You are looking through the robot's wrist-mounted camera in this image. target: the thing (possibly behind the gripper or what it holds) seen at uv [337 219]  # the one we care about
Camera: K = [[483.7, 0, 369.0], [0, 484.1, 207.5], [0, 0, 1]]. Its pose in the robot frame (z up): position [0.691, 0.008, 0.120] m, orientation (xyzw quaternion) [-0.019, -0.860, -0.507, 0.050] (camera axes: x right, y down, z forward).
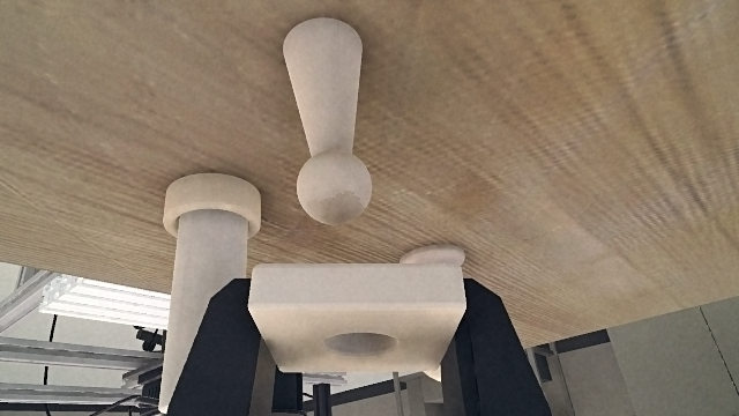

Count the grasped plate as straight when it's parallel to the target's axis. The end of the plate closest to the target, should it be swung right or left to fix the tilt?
It should be swung left.
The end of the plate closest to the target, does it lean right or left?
It leans right.
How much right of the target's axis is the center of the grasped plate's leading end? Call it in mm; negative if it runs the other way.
+3.5
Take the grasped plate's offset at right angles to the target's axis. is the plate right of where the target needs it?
yes
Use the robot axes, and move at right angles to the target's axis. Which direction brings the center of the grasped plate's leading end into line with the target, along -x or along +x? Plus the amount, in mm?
+x, 3.5 mm
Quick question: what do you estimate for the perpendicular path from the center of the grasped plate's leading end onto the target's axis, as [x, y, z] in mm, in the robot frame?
[3.5, -4.2, 0.0]
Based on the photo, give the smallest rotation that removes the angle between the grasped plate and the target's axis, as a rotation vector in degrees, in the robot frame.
[-5, -5, 0]
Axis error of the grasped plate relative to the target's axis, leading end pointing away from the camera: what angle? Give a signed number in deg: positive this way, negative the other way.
+5
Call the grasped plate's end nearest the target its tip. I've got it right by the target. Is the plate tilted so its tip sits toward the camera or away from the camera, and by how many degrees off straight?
Tip away from the camera, 5°
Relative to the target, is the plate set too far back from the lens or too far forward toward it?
Too far back from the lens, 4.2 mm.
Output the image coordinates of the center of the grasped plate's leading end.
(358, 304)
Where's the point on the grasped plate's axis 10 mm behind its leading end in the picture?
(358, 344)
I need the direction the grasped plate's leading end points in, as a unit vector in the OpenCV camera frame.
[-0.02, -0.83, 0.55]
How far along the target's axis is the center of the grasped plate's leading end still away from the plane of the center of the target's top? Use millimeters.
21.5 mm
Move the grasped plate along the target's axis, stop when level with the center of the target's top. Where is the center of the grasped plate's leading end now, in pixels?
(350, 225)
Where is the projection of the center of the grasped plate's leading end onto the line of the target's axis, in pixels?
(343, 300)
